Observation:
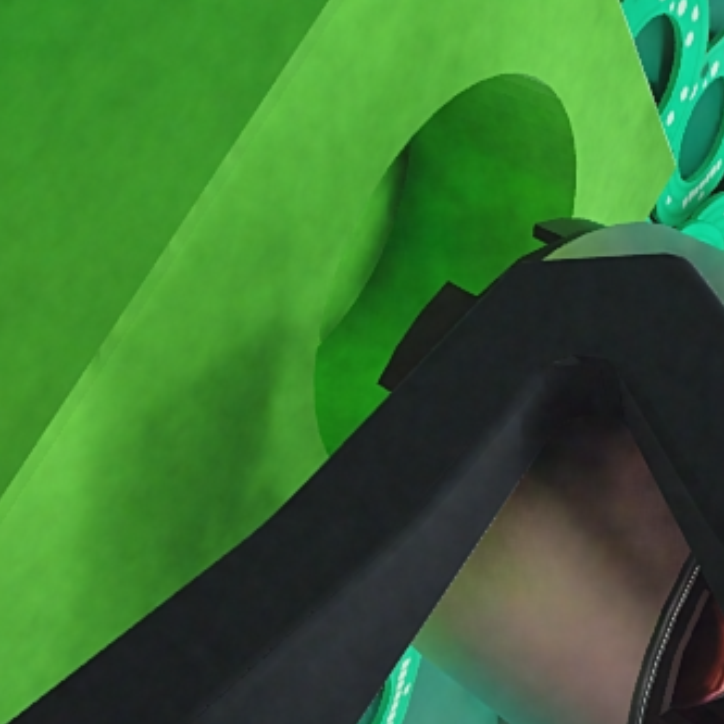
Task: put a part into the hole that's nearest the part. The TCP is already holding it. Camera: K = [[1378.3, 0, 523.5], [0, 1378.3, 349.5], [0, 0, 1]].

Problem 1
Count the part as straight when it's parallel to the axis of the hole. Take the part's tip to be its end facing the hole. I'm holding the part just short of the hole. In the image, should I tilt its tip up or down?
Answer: Down
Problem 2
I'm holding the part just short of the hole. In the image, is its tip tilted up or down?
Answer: Up
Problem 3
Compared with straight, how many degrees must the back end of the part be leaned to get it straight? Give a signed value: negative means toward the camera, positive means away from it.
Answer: +11°
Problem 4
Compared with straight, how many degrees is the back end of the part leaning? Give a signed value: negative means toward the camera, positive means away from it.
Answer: -11°
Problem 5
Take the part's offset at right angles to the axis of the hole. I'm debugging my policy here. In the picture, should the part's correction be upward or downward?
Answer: Upward
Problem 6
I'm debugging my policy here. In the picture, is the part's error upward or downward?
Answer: Downward
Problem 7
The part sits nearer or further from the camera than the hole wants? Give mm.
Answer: Nearer, 11 mm.
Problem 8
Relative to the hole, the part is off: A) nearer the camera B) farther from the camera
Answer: A
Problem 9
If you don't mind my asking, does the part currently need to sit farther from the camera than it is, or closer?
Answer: farther
